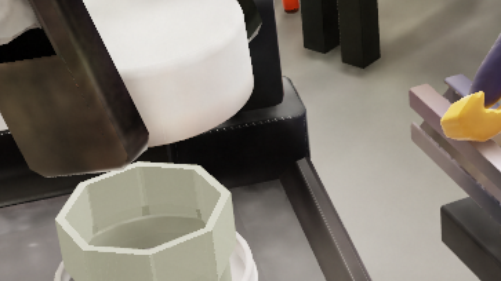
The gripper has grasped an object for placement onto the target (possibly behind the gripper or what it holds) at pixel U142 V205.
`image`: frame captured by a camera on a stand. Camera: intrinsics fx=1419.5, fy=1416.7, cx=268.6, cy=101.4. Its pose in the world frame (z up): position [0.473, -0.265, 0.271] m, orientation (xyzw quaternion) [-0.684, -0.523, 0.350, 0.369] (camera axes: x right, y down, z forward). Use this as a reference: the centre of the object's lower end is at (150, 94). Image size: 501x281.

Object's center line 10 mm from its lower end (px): (141, 41)
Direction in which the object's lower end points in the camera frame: [0.10, 0.86, 0.50]
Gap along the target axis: 15 mm
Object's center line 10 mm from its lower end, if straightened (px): (142, 41)
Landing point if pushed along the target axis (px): (162, 172)

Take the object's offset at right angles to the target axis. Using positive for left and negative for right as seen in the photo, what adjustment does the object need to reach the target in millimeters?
+4 mm

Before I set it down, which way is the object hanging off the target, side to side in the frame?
Right

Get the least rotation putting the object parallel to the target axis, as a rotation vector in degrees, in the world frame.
[-1, -1, 0]

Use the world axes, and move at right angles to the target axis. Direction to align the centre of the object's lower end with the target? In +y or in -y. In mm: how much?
5 mm -y

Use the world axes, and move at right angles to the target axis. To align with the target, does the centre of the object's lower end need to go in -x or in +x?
+x

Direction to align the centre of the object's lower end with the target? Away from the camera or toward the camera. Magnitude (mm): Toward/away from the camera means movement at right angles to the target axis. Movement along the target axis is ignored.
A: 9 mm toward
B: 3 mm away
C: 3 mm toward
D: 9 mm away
A

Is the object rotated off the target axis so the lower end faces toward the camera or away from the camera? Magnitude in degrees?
1.1 degrees away

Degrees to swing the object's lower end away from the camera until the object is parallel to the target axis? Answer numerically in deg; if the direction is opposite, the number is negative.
-1.1

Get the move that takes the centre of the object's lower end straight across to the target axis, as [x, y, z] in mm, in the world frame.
[9.2, -4.6, 0.0]

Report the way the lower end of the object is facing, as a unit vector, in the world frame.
[-0.02, 0.01, -1.00]

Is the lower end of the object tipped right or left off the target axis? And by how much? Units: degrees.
0.6 degrees right

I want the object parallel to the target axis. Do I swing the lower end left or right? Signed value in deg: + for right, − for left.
-0.6
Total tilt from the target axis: 1.3 degrees
